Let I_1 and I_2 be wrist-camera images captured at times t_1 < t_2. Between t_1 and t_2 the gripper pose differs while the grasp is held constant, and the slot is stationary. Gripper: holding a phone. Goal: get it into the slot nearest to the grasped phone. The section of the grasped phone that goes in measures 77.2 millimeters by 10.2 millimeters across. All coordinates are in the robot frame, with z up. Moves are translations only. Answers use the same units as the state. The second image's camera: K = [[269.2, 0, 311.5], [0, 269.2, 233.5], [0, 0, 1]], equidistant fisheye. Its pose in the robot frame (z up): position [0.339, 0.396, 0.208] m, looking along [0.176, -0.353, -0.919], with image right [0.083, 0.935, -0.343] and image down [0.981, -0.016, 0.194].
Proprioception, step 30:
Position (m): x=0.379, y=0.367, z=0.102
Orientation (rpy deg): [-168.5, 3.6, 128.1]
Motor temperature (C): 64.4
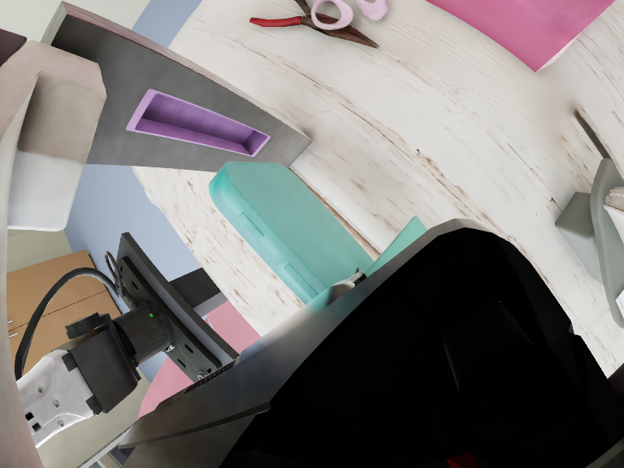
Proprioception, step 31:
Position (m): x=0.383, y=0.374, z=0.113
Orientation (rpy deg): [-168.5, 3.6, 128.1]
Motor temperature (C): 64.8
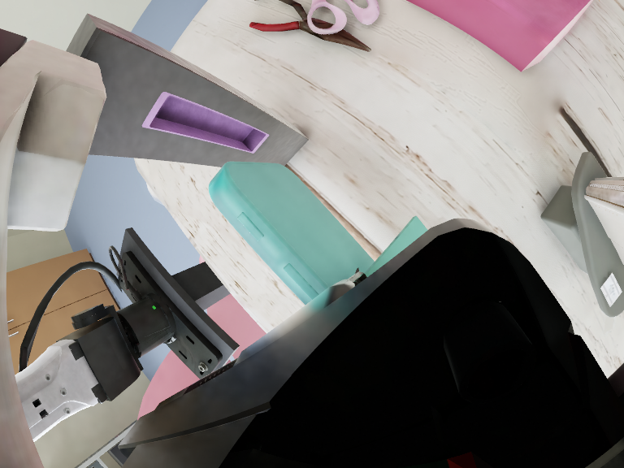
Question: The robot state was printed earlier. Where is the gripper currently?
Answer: x=0.383, y=0.374, z=0.113
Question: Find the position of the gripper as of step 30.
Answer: x=0.379, y=0.367, z=0.102
